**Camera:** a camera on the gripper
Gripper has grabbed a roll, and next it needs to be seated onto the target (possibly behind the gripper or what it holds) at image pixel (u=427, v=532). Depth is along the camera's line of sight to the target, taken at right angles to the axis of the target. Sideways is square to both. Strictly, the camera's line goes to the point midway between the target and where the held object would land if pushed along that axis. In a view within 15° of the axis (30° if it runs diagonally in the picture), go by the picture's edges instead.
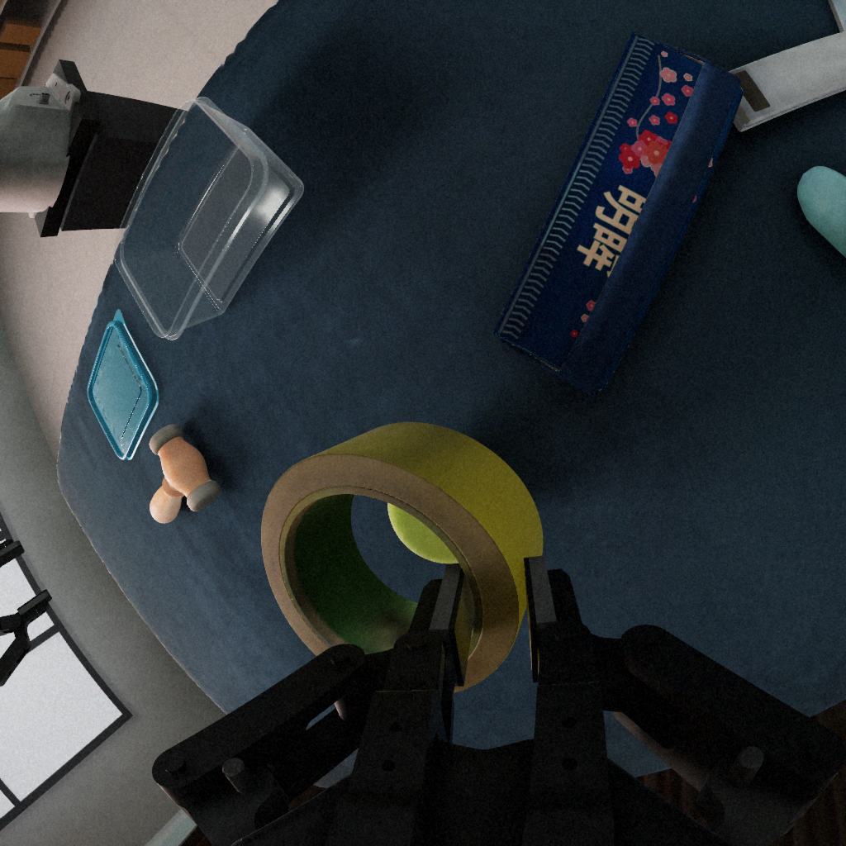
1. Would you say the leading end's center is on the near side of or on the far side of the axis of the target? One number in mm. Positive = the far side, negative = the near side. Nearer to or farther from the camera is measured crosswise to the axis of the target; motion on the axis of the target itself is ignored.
-3.4
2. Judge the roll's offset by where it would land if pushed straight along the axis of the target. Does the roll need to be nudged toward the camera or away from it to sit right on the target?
Away from it
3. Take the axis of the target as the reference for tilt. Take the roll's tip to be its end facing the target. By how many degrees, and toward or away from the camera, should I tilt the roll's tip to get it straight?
5 degrees, toward the camera.
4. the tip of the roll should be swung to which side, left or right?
left
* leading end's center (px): [424, 536]
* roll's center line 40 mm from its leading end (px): [382, 582]
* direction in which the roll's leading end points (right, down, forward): [0.39, -0.20, 0.90]
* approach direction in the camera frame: [0.37, -0.30, 0.88]
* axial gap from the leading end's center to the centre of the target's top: 7.6 mm
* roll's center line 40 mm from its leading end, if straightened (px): [384, 591]
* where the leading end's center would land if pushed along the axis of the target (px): [430, 528]
